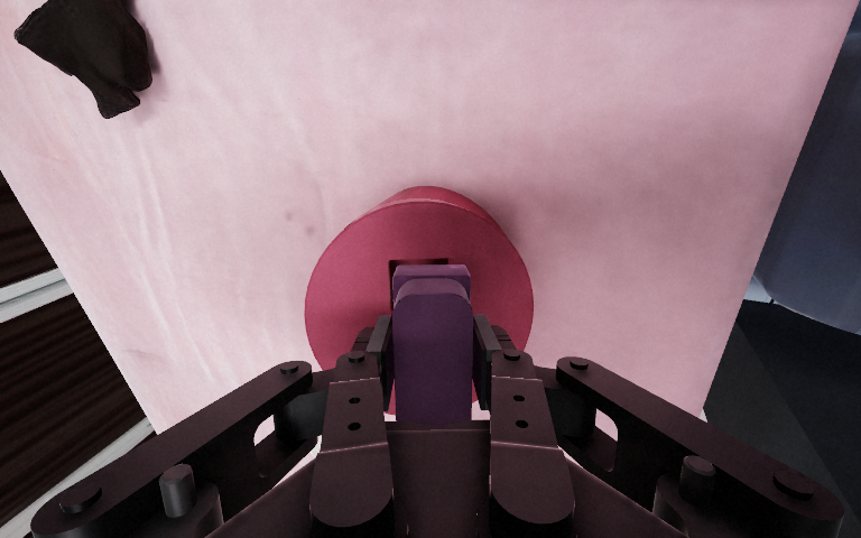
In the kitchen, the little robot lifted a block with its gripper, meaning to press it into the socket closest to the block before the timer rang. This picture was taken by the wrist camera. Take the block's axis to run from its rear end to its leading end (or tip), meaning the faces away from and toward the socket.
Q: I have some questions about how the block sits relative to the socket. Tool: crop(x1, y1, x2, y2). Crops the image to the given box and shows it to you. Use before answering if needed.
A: crop(280, 170, 570, 460)
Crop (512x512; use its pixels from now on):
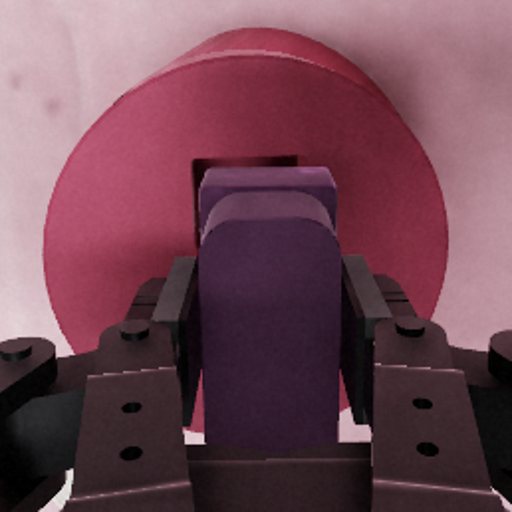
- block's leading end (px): (268, 283)
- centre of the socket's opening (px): (251, 261)
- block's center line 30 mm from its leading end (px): (270, 337)
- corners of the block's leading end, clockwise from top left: (205, 167), (329, 166), (326, 389), (212, 390)
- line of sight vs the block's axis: 22.6 degrees
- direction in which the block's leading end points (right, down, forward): [-0.01, -0.23, 0.97]
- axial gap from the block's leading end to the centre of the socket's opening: 29.7 mm
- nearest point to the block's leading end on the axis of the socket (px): (259, 302)
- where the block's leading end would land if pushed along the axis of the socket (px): (259, 244)

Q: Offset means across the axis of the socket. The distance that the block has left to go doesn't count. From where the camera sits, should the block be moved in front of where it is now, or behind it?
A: behind

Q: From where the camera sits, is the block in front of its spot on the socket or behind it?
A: in front

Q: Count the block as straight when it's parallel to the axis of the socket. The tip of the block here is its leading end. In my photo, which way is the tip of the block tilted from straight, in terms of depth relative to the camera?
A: Away from the camera

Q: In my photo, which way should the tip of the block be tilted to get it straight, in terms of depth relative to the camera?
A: Toward the camera

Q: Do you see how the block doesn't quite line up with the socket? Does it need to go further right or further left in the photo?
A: It needs to go further left.

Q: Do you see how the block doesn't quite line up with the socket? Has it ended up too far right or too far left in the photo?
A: It's ended up too far right.

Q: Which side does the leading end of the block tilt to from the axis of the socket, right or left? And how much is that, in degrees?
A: right, 4.6 degrees

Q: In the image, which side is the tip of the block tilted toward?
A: Right
